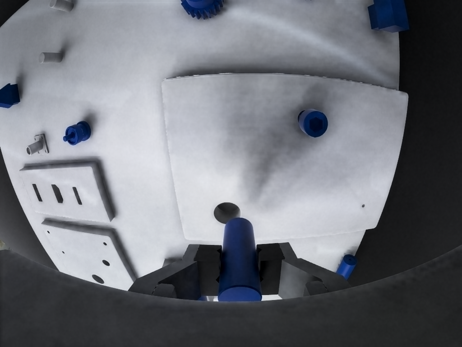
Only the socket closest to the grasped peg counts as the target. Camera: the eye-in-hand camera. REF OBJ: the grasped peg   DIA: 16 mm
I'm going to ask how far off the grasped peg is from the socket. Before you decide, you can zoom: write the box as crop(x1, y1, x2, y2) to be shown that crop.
crop(130, 167, 310, 347)
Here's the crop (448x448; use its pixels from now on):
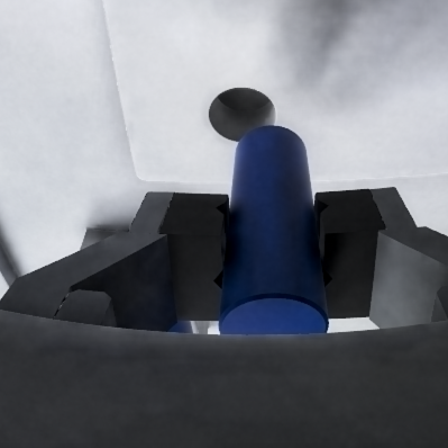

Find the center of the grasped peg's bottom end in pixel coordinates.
(270, 155)

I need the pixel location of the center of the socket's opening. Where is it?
(242, 115)

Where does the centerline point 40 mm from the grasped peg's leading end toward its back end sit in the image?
(273, 287)

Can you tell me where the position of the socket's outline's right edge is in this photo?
(276, 116)

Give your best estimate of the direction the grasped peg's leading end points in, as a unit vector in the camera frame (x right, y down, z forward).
[0.02, -0.29, 0.96]

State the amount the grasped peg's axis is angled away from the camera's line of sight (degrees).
32°

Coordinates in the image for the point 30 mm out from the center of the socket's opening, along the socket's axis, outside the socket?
(236, 201)

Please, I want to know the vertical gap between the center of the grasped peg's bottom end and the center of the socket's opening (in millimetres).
16.1 mm

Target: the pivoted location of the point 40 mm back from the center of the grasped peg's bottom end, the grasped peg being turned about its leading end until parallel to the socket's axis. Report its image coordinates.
(271, 307)

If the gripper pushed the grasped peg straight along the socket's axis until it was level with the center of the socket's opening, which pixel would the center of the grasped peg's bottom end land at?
(270, 113)

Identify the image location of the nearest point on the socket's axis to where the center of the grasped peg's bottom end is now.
(239, 157)

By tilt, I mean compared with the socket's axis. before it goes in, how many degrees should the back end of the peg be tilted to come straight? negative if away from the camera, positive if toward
-8°

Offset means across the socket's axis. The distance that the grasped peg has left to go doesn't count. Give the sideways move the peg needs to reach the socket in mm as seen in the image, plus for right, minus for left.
-7.0 mm

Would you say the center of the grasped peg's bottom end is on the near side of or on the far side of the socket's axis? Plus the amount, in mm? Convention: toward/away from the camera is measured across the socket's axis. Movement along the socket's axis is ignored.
near side, 1.0 mm

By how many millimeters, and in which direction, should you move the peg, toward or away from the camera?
1.0 mm away from the camera
